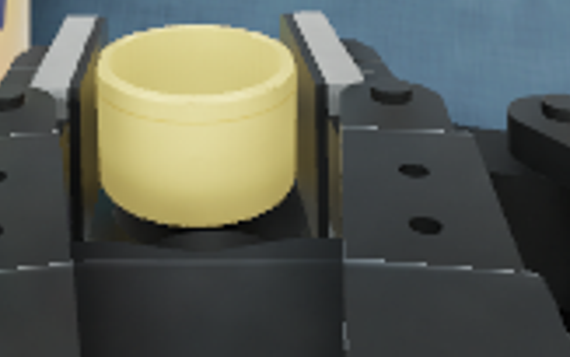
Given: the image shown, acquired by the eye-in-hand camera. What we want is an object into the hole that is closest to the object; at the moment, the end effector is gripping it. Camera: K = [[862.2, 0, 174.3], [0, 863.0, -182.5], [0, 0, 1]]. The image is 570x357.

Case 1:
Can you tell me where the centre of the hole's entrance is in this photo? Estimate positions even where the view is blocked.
[213, 206]
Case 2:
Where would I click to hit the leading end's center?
[197, 175]
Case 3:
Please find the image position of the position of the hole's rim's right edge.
[312, 204]
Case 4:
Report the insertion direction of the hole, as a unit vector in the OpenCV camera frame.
[0.02, 1.00, -0.01]
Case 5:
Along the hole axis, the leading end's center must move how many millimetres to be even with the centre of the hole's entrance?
5.6 mm
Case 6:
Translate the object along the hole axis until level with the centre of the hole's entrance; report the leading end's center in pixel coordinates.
[198, 211]
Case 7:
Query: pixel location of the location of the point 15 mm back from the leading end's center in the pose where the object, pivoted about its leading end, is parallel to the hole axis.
[194, 78]
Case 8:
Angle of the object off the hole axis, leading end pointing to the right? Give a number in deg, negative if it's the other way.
-1
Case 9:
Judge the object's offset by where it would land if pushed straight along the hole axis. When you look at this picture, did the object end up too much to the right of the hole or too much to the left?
left
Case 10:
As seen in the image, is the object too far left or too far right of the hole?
Too far left
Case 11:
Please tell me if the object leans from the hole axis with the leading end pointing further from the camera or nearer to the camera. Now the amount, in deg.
further, 6°
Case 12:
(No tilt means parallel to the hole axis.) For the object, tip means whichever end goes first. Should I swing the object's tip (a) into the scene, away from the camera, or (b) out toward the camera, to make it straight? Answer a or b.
b
